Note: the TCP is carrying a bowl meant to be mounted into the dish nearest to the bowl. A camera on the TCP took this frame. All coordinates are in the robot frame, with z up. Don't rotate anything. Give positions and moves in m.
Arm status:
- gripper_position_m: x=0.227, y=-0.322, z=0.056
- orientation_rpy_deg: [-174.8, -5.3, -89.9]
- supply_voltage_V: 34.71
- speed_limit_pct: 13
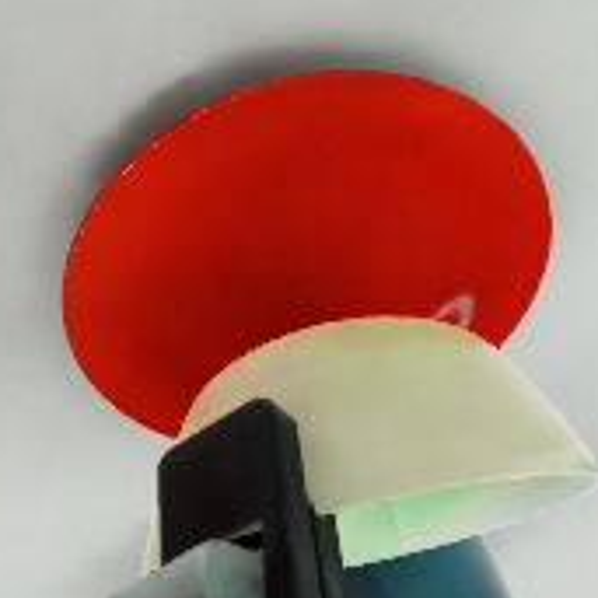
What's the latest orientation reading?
[-174.8, -5.3, -89.9]
